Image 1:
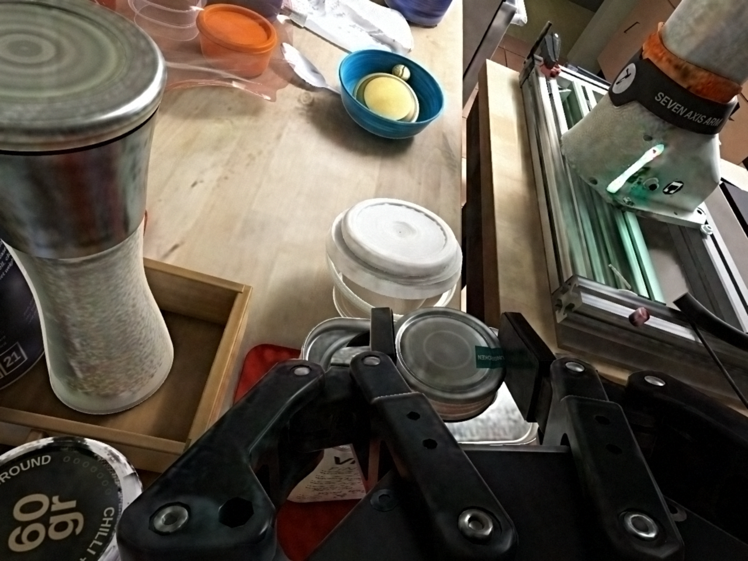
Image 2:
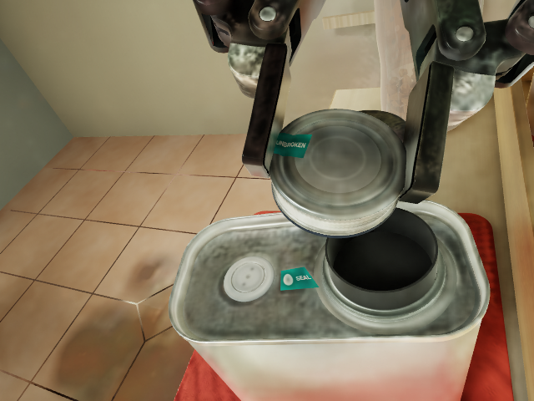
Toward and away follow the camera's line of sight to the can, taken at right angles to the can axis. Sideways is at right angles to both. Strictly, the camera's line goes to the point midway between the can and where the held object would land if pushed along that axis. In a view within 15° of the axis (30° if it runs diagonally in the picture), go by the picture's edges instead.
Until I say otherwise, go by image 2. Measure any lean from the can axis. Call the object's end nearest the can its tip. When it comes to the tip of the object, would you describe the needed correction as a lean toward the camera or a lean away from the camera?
Toward
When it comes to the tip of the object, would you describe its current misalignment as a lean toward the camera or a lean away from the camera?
Away
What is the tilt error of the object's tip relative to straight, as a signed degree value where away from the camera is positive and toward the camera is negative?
+13°
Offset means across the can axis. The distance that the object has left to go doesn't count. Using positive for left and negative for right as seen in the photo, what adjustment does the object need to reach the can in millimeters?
-11.8 mm
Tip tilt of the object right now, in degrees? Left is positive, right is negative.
+10°
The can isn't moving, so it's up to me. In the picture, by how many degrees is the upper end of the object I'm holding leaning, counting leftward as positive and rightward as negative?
-10°
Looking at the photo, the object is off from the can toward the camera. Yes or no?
No
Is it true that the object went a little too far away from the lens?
Yes
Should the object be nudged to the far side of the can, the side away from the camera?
No
